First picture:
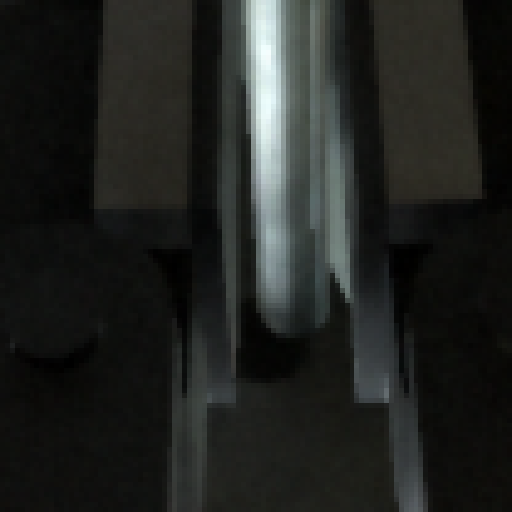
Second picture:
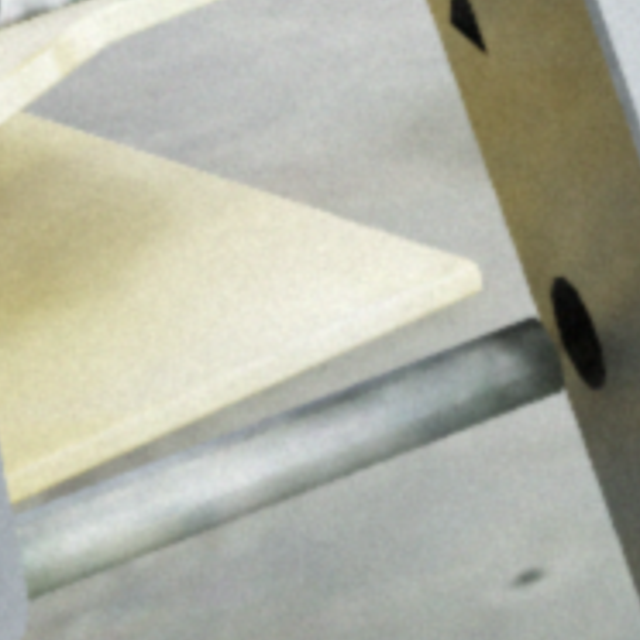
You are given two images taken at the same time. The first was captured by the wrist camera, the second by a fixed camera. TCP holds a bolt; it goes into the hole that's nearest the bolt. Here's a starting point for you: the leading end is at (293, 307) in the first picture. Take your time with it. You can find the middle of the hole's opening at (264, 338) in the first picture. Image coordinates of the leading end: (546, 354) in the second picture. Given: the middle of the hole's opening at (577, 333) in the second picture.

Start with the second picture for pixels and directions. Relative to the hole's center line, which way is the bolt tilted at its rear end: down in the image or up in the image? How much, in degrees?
Down, 0.8 deg
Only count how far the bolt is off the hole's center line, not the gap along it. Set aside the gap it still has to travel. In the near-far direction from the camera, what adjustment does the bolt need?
Move it nearer the camera.
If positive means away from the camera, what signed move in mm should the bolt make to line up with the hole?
-3.0 mm
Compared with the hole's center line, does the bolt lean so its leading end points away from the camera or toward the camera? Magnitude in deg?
Toward, 0.7 deg
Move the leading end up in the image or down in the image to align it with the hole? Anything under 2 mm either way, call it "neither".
neither
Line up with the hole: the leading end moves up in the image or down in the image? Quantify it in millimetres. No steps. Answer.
Up, 0.6 mm
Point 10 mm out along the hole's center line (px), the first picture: (259, 261)
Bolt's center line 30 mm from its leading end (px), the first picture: (285, 48)
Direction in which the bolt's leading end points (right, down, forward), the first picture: [0.05, 0.76, 0.64]
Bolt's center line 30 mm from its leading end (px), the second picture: (143, 510)
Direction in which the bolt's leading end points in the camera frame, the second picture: [0.91, -0.36, 0.21]
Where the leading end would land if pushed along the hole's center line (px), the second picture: (569, 345)
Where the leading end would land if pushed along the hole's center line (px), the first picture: (294, 320)
